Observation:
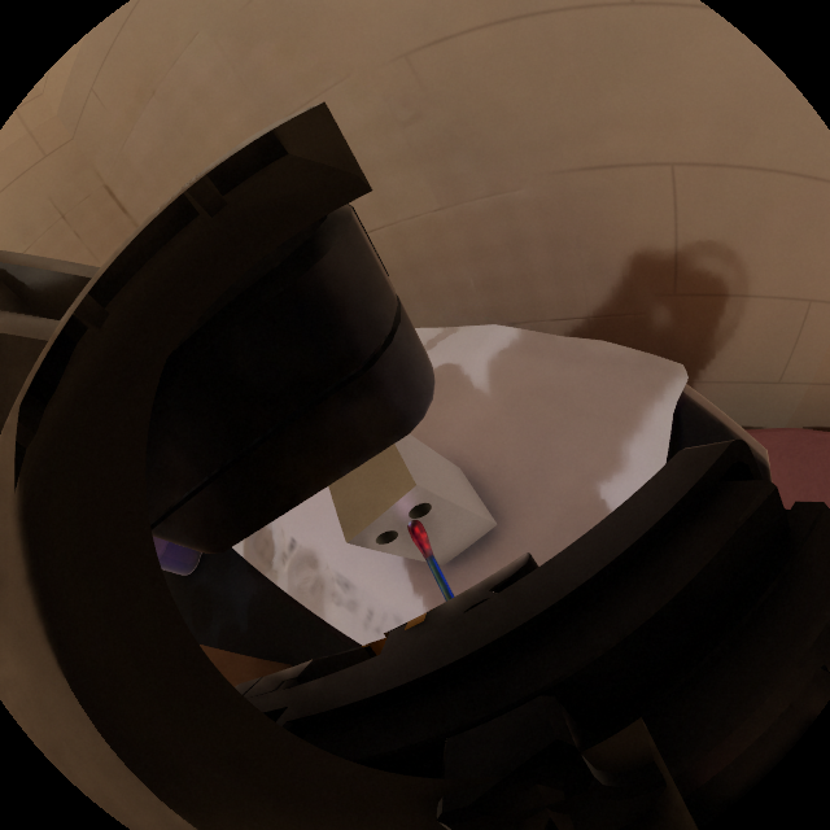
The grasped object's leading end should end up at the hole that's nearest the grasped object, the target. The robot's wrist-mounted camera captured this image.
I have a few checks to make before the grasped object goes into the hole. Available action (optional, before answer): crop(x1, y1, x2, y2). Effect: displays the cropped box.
crop(340, 470, 470, 600)
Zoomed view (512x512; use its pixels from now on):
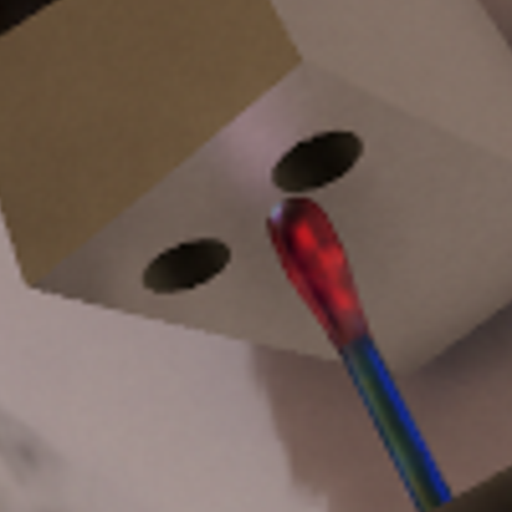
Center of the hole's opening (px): x=317, y=162
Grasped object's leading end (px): x=286, y=202
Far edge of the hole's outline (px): x=328, y=184
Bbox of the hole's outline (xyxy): [272, 130, 362, 192]
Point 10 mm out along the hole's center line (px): x=359, y=241
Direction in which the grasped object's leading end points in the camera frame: [-0.37, -0.58, 0.72]
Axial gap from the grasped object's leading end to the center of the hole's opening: 0.0012 m
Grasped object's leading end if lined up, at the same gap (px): x=322, y=171
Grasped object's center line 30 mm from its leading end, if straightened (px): x=415, y=456
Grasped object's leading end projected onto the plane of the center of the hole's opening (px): x=281, y=193
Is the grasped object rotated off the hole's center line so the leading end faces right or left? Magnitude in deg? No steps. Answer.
Right, 0.6°
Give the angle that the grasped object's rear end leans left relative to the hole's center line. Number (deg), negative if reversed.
0.6
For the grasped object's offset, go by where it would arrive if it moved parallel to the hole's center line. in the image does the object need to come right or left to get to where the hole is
right
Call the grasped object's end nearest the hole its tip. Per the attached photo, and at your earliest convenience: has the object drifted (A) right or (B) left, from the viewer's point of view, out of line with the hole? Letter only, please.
B
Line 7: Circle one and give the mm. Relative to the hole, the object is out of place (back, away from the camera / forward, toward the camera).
Back, away from the camera, 2.4 mm
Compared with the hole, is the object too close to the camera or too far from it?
Too far
